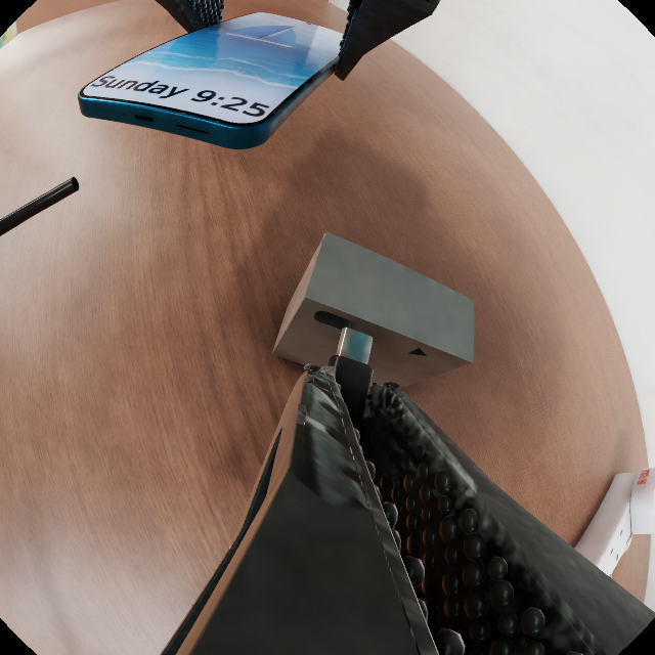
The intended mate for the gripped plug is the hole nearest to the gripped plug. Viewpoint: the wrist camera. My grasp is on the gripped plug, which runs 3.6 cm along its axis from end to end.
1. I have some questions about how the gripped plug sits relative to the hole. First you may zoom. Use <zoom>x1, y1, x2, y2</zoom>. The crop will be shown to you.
<zoom>290, 300, 440, 450</zoom>
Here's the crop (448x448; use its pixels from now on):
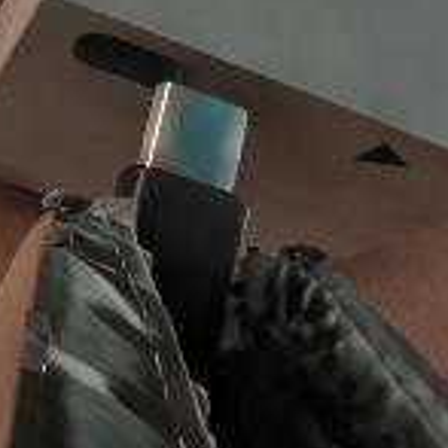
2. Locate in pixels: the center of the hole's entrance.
(136, 64)
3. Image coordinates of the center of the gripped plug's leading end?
(203, 98)
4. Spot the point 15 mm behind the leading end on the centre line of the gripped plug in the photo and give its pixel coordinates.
(164, 270)
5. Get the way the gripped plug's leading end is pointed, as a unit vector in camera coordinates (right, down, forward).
[0.24, -0.89, 0.38]
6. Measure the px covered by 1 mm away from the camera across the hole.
5.0
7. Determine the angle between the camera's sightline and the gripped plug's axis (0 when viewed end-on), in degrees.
67 deg
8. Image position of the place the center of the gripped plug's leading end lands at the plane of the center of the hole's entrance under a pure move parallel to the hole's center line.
(210, 63)
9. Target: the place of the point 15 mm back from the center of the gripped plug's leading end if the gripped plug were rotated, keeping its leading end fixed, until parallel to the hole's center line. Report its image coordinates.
(166, 268)
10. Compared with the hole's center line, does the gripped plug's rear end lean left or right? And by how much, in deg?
0 deg
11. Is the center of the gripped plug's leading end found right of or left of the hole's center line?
Right
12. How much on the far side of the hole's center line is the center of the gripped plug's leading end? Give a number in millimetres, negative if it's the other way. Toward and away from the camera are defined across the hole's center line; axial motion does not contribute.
-3.4
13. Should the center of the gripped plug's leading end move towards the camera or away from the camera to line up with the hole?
Away
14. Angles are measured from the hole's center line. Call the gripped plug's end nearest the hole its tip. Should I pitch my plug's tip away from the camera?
Yes.
